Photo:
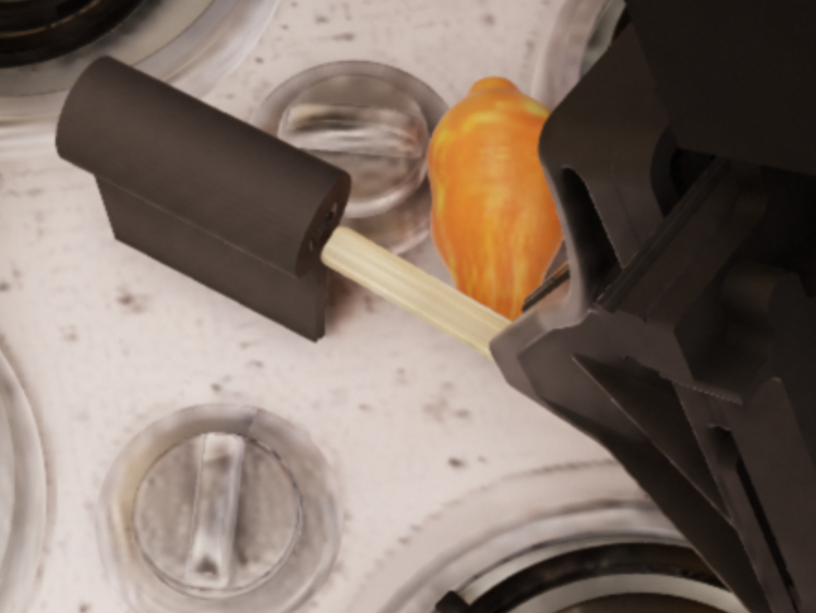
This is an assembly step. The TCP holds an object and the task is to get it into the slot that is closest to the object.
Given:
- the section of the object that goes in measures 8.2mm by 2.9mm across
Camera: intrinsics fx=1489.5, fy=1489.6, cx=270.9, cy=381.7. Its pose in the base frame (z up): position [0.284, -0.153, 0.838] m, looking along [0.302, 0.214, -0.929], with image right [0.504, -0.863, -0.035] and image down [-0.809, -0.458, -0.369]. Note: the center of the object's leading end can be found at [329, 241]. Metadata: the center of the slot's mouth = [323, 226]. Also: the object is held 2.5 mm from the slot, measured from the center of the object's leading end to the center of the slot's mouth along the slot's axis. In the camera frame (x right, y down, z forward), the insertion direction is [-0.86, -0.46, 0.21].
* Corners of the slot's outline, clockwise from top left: [335, 203], [335, 213], [311, 249], [311, 240]
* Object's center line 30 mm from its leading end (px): [462, 317]
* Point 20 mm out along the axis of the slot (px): [413, 271]
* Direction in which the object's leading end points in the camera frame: [-0.86, -0.50, 0.10]
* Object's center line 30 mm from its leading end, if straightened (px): [465, 309]
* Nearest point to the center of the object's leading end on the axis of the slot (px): [334, 232]

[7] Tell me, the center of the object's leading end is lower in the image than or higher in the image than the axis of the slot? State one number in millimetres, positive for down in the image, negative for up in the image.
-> 2.1

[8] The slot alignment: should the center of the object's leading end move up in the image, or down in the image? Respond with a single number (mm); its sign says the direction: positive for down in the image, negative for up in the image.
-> -2.1

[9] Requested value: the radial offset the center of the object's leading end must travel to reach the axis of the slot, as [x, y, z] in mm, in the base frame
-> [2.2, 0.0, 0.1]

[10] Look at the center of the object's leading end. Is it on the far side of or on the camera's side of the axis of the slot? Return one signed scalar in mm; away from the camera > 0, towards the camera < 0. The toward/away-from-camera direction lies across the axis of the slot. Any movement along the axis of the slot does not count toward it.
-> -0.8

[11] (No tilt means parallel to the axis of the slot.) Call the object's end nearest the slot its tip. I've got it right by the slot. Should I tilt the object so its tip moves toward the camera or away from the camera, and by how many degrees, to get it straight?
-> Tip away from the camera, 6°

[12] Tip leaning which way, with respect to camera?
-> Toward the camera.

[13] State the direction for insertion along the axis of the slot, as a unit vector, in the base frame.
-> [0.00, 1.00, 0.00]

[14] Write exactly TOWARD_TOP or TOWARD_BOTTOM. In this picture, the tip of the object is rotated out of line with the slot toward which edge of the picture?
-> TOWARD_TOP
